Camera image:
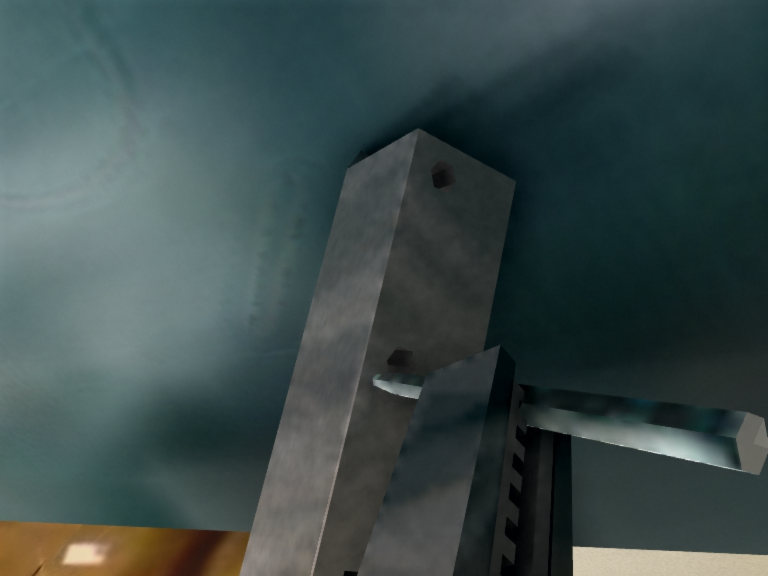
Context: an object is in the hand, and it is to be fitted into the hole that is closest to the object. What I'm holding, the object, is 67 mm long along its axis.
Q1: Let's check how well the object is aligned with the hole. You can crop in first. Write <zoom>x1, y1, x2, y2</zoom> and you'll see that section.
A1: <zoom>270, 320, 430, 480</zoom>
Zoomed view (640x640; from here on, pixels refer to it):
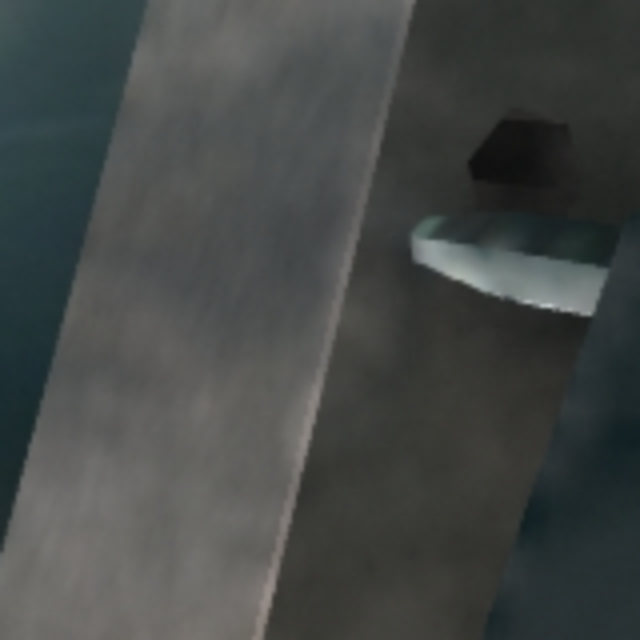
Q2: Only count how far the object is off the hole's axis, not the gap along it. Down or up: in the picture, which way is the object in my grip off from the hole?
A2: down
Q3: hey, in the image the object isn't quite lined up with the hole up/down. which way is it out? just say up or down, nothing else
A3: down
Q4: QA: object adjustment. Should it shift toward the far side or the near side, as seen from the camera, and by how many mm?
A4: Far side, 6 mm
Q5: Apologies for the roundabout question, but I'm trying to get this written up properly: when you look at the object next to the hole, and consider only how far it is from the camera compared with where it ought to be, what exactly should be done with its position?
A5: Move it farther from the camera
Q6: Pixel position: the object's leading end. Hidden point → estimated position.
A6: (429, 242)
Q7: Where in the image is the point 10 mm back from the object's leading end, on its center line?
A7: (540, 260)
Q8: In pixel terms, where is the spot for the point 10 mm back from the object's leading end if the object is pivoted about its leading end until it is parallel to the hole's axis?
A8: (540, 260)
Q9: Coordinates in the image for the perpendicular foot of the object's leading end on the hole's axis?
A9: (543, 179)
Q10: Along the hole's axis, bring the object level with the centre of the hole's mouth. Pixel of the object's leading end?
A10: (413, 239)
